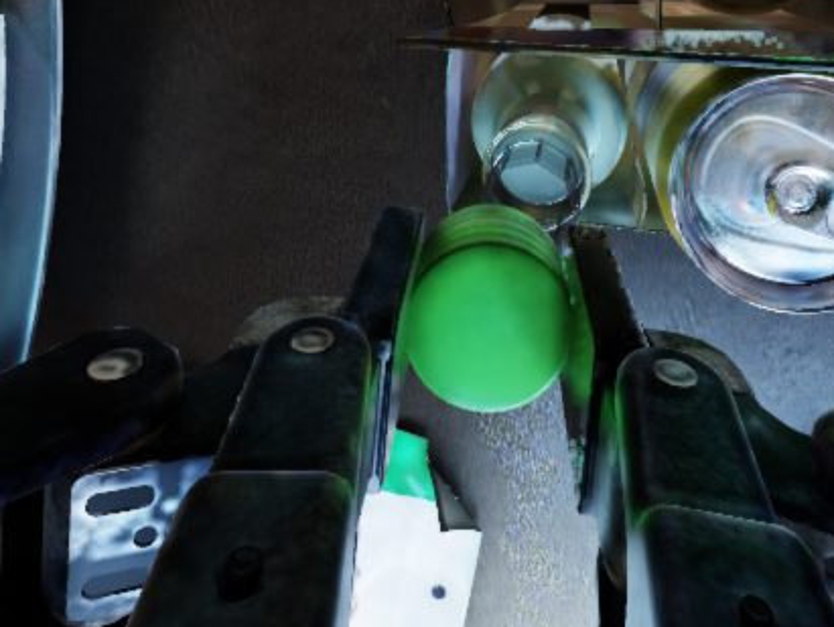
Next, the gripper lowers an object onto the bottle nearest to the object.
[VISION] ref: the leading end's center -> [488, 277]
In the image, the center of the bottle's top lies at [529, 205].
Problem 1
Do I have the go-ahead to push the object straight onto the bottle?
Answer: Not yet. Swing the object's back end 7.3 degrees left and 6.4 degrees away from the camera, pivoting on its leading end. Shift the object 4.0 mm right and 5.3 mm towards the camera. Then push it straight on.
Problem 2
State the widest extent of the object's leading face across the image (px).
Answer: 149 px
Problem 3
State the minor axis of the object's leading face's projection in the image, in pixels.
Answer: 147 px
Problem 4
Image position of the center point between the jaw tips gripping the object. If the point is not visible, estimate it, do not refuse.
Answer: [490, 270]
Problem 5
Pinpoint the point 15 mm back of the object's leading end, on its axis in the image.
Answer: [488, 319]
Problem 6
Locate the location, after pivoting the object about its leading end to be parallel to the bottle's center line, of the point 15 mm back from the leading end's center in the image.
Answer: [473, 326]
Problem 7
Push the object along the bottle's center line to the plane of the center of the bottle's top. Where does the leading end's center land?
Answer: [504, 223]
